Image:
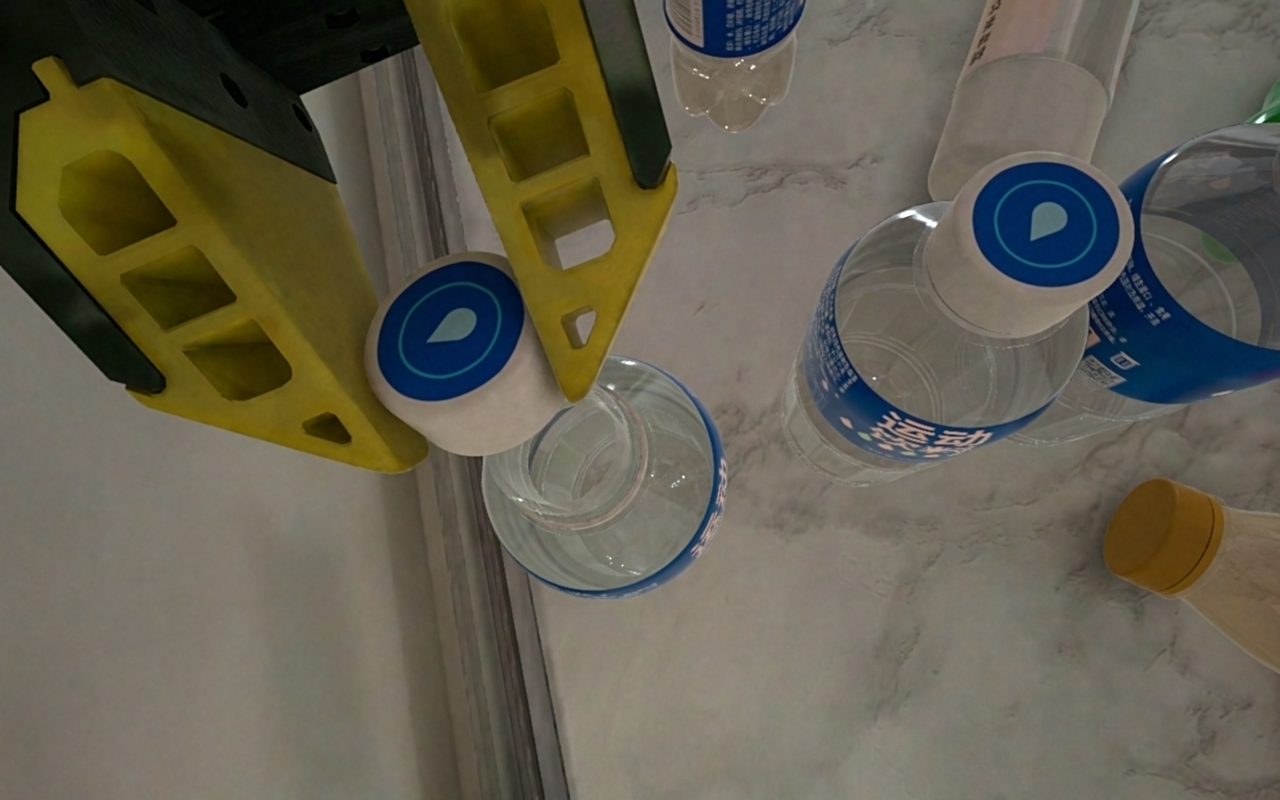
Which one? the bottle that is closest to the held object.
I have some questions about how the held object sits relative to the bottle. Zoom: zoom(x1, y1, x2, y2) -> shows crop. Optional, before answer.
zoom(250, 150, 730, 630)
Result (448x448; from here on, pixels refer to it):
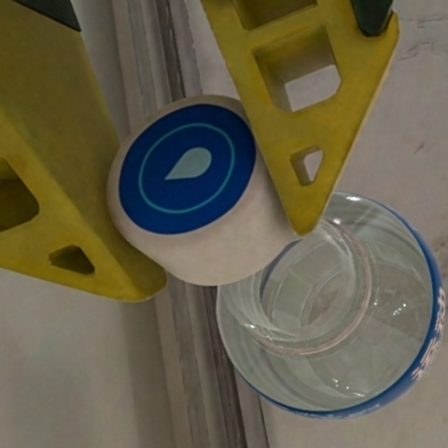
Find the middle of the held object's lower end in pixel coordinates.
[225, 207]
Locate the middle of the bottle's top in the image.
[283, 271]
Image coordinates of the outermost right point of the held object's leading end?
[304, 201]
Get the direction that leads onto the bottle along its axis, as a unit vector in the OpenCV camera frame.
[0.12, 0.22, 0.97]
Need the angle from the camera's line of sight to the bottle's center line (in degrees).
17°
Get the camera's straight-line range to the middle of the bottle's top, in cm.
12.0 cm
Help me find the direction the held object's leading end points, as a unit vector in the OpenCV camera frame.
[0.22, 0.40, 0.89]
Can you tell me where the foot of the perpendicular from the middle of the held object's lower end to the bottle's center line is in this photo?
[270, 263]
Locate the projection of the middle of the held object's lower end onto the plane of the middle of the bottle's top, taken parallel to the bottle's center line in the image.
[241, 219]
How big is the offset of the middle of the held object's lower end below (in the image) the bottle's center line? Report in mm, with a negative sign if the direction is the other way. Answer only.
-10.8
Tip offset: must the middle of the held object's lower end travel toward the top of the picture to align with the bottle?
no
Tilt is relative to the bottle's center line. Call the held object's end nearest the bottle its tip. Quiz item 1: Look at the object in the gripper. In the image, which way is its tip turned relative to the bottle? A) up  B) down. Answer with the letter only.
B
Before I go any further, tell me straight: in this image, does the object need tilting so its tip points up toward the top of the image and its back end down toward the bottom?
Yes
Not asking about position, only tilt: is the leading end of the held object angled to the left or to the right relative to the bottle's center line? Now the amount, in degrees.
right, 6°
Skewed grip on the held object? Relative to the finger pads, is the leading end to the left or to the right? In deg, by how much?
right, 1°
